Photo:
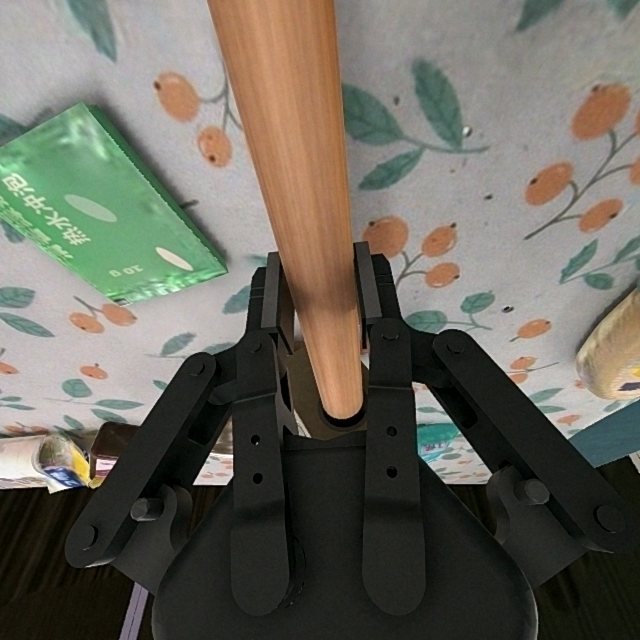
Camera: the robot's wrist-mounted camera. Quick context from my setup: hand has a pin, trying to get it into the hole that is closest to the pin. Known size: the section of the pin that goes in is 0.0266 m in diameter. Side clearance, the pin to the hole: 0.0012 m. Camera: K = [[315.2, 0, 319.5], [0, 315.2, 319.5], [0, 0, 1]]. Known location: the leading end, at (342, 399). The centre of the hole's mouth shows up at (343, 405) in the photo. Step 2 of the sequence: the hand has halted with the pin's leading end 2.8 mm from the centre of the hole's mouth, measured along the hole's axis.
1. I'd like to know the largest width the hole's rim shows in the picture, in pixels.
45 px

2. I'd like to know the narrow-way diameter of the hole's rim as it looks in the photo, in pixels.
42 px

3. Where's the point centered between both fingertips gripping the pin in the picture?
(321, 273)

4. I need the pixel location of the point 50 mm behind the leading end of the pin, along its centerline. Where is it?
(334, 356)

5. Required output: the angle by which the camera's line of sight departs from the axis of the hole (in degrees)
25 degrees

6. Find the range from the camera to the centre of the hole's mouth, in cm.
21.4 cm

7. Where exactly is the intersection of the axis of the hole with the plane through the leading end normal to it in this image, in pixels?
(343, 403)

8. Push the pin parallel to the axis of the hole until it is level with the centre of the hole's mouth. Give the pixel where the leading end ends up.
(342, 401)

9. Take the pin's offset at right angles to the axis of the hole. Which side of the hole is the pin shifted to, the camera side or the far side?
The far side, 2.7 mm.

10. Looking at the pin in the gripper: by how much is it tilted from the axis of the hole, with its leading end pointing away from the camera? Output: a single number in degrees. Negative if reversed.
-2

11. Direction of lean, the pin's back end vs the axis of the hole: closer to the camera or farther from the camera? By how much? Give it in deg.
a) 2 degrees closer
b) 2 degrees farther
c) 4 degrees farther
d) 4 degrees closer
b
